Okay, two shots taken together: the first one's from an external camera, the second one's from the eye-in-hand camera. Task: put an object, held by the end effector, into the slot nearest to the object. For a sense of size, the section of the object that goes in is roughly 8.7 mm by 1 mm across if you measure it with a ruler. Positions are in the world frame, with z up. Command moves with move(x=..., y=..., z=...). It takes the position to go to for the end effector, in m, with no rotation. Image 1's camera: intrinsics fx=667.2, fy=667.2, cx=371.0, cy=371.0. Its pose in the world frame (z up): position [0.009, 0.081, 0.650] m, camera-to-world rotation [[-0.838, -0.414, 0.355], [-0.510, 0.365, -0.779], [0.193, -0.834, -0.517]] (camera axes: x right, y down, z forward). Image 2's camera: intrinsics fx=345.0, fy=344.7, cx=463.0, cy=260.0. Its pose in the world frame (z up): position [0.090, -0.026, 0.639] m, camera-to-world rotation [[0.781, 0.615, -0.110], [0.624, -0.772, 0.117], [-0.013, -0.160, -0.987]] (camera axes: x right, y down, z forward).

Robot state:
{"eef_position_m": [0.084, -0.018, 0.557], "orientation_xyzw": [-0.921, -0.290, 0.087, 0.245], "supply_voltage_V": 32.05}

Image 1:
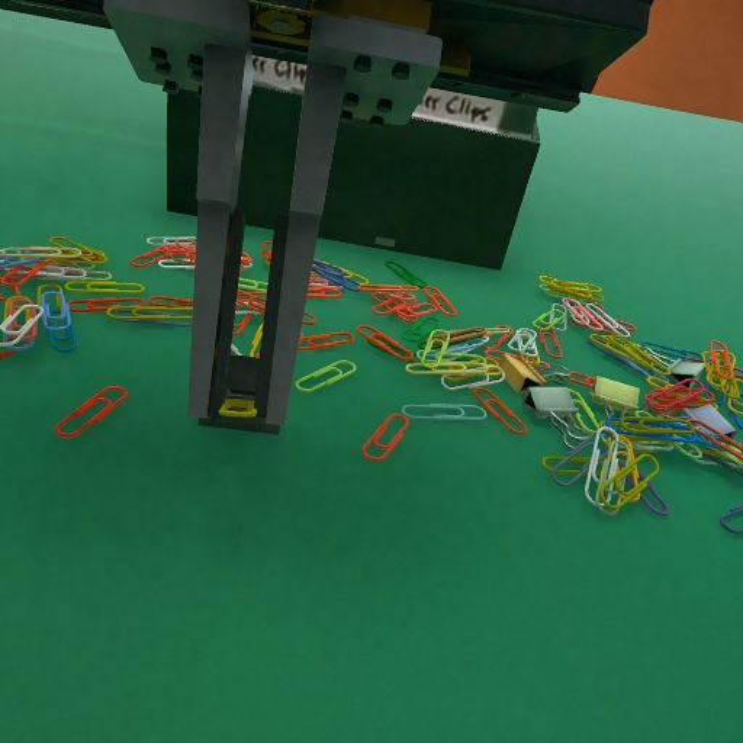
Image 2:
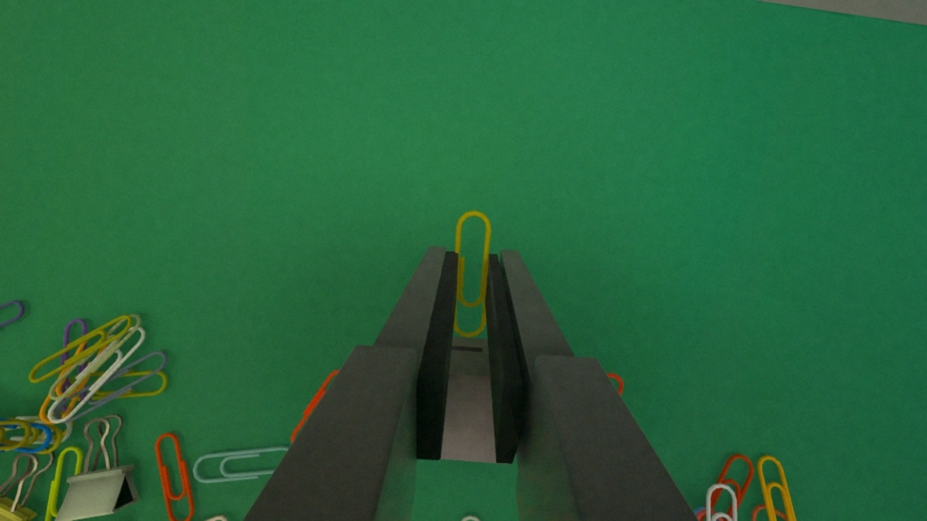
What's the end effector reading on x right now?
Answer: 0.084
